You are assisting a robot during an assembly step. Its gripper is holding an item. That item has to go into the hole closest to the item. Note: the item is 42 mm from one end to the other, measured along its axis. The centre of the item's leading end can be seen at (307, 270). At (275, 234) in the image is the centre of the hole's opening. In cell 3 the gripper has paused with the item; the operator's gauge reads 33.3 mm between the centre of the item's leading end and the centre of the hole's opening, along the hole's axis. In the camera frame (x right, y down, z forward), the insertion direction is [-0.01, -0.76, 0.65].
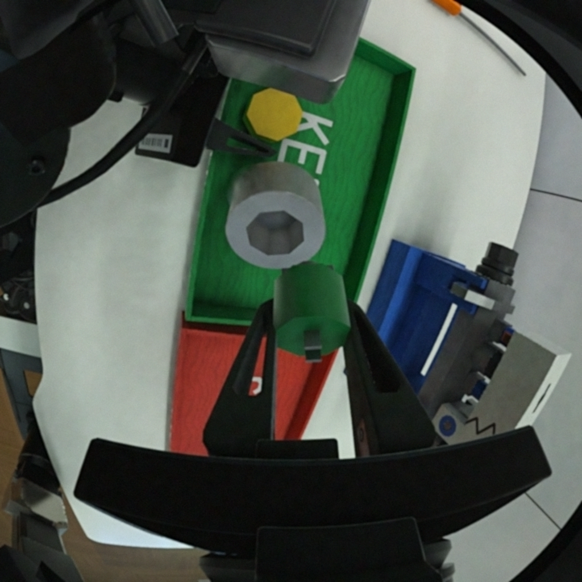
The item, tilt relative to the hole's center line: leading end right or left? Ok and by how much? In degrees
0 degrees
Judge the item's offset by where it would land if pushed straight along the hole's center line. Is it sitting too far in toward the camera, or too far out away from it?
Too far in toward the camera
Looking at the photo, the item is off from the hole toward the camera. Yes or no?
Yes
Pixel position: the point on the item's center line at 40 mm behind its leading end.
(312, 349)
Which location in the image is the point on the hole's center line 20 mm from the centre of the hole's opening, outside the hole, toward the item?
(274, 259)
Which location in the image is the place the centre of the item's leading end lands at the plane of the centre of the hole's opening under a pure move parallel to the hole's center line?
(304, 225)
